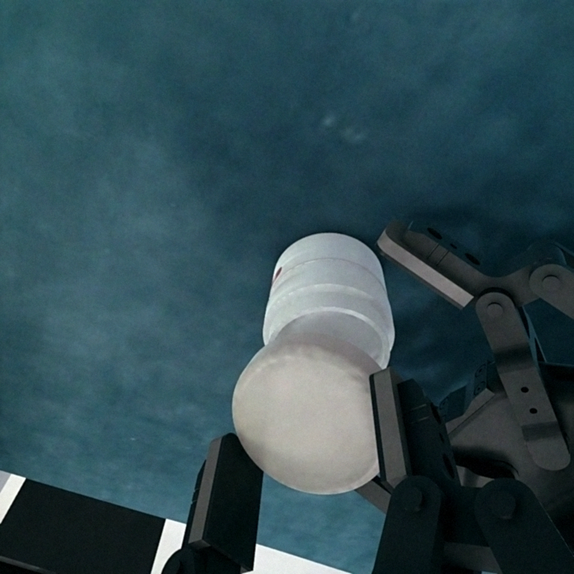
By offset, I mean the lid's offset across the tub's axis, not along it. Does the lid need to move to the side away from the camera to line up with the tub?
No
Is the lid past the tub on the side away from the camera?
Yes
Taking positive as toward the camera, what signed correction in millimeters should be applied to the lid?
+9.2 mm
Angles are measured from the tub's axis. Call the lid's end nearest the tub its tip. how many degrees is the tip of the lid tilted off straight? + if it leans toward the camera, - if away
-19°
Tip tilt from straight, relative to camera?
19° away from the camera.
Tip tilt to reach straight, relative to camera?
19° toward the camera.
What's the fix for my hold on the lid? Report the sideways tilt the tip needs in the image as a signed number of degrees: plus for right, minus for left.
-12°
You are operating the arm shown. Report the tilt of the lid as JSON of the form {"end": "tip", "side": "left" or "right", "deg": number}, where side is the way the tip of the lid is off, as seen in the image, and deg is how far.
{"end": "tip", "side": "right", "deg": 12}
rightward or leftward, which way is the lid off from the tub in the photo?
leftward
